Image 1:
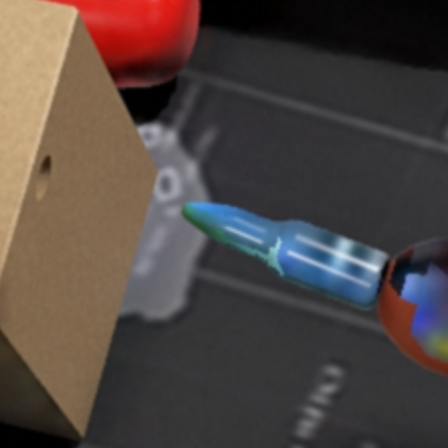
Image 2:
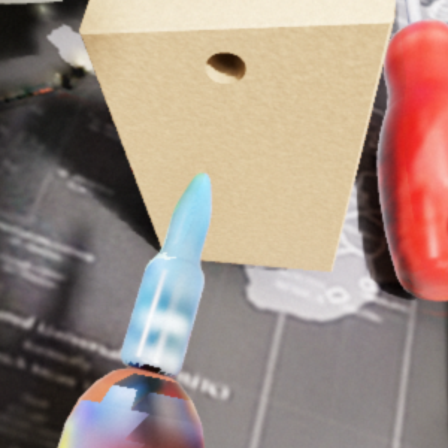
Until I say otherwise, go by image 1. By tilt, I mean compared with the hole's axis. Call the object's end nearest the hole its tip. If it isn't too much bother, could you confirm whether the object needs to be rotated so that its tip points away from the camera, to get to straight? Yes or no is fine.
Yes
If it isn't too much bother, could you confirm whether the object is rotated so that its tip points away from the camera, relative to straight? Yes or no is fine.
No
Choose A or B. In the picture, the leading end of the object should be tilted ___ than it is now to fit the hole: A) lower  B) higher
A
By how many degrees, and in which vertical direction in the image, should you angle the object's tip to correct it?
5° down
